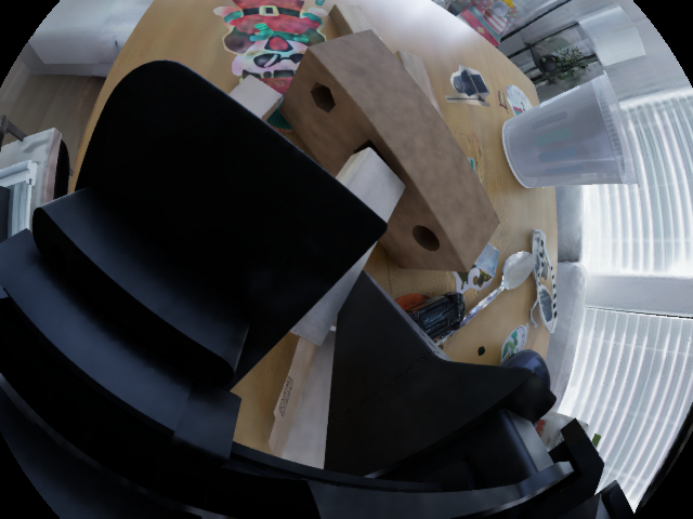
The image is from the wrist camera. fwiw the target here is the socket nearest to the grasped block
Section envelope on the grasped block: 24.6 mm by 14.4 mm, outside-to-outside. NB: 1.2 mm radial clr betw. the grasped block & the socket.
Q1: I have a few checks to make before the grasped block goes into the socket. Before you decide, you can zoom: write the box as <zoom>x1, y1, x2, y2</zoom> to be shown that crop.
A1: <zoom>310, 100, 440, 230</zoom>
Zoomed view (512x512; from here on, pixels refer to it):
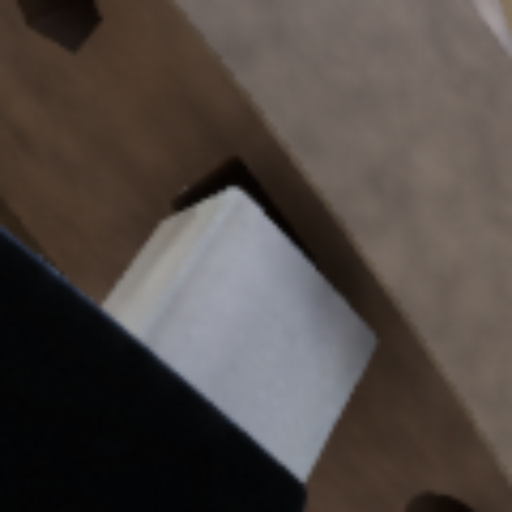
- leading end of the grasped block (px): [270, 279]
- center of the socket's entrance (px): [268, 269]
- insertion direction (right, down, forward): [0.68, -0.66, 0.31]
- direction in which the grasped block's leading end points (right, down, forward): [0.47, -0.84, 0.28]
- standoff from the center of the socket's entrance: 4.4 mm
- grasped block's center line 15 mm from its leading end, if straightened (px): [180, 352]
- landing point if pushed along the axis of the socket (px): [294, 260]
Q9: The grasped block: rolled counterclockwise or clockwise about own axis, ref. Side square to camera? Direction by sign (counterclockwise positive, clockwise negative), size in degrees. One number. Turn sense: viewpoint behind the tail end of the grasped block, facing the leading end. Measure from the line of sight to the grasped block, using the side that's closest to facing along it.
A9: -26
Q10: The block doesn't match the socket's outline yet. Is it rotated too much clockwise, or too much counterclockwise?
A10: It's rotated too much clockwise.
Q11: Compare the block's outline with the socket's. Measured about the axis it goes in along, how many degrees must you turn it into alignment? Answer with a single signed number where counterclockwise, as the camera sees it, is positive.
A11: +8 degrees
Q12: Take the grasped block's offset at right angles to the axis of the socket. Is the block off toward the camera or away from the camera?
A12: toward the camera
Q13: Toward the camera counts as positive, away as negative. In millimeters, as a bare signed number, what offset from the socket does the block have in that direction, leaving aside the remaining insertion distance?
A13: 5.1
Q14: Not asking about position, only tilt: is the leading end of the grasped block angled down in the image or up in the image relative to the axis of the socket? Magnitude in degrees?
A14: up, 16°
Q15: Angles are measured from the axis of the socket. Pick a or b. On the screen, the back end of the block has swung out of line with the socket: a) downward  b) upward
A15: a
